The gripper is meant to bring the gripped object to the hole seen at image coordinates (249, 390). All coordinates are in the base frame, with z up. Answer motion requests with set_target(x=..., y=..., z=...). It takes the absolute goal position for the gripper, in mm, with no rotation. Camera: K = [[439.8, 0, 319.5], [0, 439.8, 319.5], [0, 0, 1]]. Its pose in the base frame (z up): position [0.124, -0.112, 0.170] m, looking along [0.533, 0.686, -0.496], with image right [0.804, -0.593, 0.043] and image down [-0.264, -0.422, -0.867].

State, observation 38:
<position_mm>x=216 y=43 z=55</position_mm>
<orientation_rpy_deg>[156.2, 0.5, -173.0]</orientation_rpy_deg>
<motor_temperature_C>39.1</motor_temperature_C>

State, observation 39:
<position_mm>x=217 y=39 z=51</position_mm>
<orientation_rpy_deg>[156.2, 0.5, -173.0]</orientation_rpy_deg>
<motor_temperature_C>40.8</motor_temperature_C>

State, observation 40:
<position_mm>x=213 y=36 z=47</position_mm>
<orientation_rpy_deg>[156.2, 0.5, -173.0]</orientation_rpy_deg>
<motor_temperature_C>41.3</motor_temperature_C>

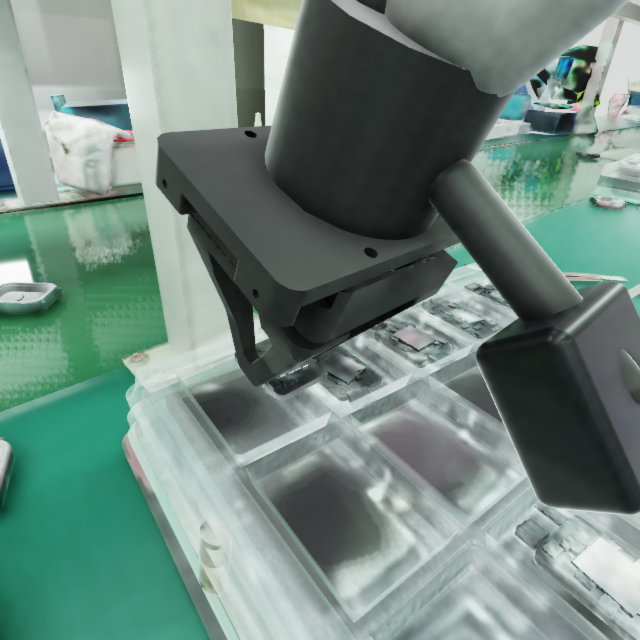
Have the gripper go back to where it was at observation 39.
set_target(x=217, y=39, z=51)

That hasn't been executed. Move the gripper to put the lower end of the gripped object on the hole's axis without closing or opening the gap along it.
set_target(x=195, y=34, z=47)

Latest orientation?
[156.2, 0.5, -173.0]
